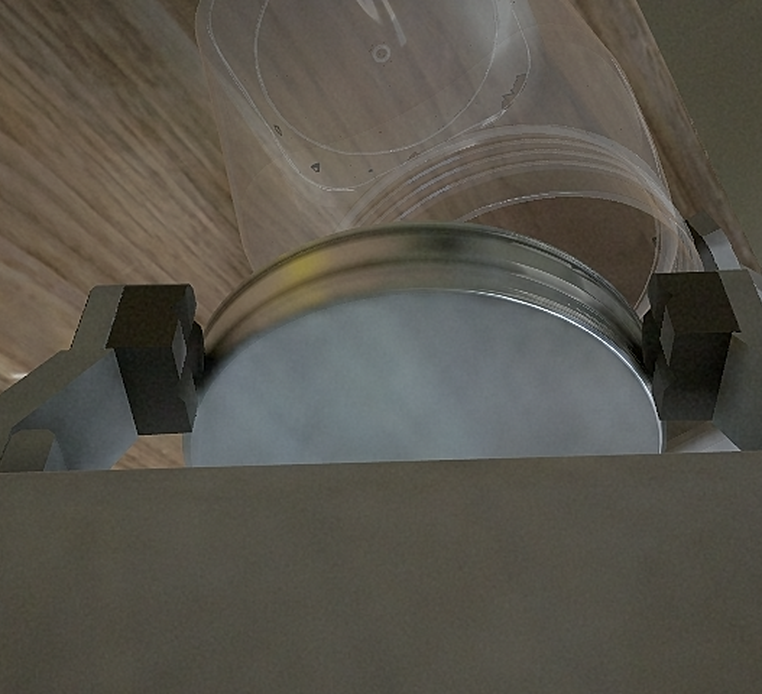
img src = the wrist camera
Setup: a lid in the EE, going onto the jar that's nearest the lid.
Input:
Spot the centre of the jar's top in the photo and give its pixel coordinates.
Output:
(525, 354)

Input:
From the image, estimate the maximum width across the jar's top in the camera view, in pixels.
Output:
397 px

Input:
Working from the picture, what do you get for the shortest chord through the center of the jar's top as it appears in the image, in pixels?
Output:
268 px

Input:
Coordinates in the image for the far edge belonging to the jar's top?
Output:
(564, 465)

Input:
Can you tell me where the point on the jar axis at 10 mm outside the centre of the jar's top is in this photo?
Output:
(541, 389)

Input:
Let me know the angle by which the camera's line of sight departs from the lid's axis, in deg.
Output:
47 degrees

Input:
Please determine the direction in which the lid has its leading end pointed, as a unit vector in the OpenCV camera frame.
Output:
[-0.02, -0.69, 0.72]

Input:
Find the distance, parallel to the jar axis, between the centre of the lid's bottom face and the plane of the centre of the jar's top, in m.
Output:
0.0106 m

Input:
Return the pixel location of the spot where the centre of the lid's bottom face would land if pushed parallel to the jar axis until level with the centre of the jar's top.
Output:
(410, 364)

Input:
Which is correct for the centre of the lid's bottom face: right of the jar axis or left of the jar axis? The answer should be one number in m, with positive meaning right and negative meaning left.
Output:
-0.0210

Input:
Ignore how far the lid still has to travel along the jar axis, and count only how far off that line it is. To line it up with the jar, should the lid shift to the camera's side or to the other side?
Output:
the other side

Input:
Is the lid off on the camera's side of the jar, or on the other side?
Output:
the camera's side

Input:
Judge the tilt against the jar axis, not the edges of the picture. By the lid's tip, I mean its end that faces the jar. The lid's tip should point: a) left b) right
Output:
a

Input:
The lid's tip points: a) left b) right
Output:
b
